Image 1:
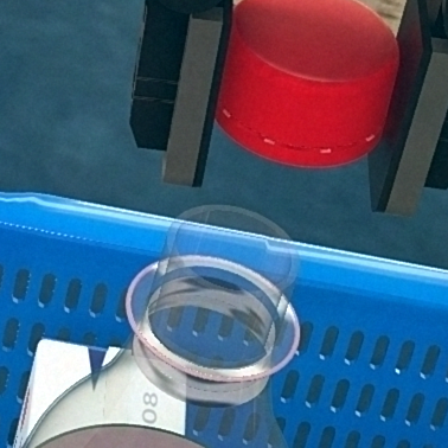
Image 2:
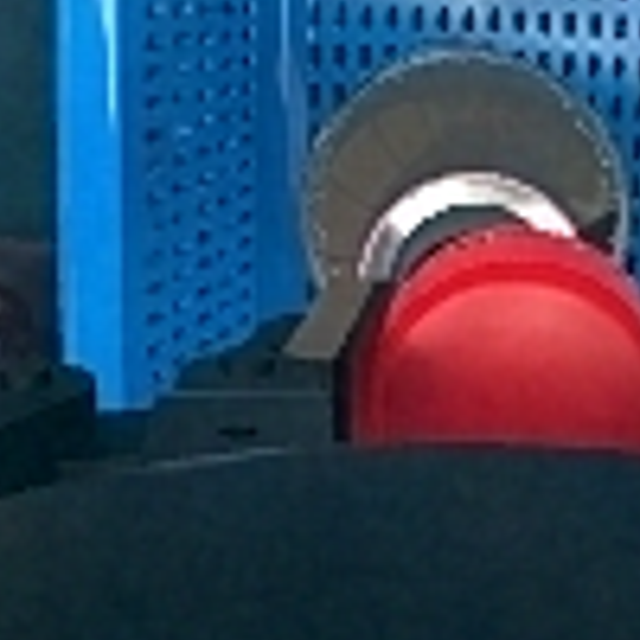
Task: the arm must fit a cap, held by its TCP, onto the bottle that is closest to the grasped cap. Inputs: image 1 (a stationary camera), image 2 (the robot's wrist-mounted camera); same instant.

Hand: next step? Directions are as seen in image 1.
Swing the cap's back end 3 degrees to the right and 2 degrees away from the viewer, pivoting on its leading end. Move the cap 3.1 mm to the left and 2.5 mm toward the viewer. Then push it straight on.
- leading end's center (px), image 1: (295, 109)
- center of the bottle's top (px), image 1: (233, 249)
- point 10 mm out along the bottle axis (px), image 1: (246, 208)
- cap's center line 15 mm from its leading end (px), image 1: (312, 40)
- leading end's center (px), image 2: (519, 364)
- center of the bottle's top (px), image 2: (477, 314)
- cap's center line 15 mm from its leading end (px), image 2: (519, 407)
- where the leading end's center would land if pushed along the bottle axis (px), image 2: (505, 301)
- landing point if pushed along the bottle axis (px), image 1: (252, 246)
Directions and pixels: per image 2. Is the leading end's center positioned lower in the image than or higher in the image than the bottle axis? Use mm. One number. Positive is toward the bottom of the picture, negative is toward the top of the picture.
-1.7
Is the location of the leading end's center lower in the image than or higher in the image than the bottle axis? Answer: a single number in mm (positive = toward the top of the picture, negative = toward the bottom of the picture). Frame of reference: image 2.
1.7
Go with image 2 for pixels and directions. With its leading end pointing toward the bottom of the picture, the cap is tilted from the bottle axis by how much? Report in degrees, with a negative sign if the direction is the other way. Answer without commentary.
-1
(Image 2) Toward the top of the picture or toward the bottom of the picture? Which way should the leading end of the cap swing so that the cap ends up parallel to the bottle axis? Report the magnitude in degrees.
down, 1 degree
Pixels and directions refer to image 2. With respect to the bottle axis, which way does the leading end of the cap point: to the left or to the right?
right
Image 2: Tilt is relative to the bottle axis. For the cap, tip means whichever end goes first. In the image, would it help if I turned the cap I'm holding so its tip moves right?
No
